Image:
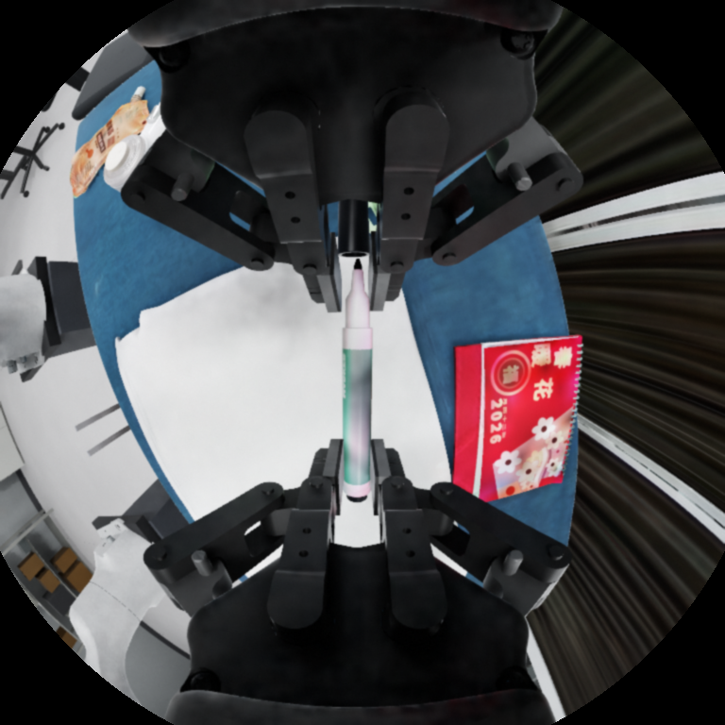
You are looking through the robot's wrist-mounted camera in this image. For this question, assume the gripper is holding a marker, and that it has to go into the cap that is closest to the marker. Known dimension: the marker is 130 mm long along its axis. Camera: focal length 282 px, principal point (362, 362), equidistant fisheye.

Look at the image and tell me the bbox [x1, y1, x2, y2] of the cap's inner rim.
[341, 252, 366, 257]
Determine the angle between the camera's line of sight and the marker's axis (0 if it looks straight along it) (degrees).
77
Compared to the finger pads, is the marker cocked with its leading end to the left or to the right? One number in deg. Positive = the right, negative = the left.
0
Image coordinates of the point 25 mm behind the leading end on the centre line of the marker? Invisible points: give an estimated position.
(357, 309)
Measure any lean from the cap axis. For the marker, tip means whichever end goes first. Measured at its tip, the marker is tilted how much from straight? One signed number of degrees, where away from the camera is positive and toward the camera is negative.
+3°
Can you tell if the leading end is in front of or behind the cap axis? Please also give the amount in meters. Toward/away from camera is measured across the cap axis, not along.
Can't tell exactly from this view: somewhere between 0.0070 m in front and 0.0040 m behind. A closer look or another angle would help.
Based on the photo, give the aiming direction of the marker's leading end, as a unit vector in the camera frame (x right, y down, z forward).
[0.01, -0.99, -0.14]
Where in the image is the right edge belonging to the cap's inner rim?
(366, 254)
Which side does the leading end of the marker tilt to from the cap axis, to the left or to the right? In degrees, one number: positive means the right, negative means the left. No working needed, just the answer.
+2
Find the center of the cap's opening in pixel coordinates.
(354, 254)
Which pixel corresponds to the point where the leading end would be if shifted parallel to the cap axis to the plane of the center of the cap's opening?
(357, 254)
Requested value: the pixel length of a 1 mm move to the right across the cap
2.1
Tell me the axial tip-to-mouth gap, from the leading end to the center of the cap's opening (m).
0.0020
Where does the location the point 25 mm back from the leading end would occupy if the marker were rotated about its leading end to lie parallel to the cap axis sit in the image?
(358, 309)
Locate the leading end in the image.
(357, 258)
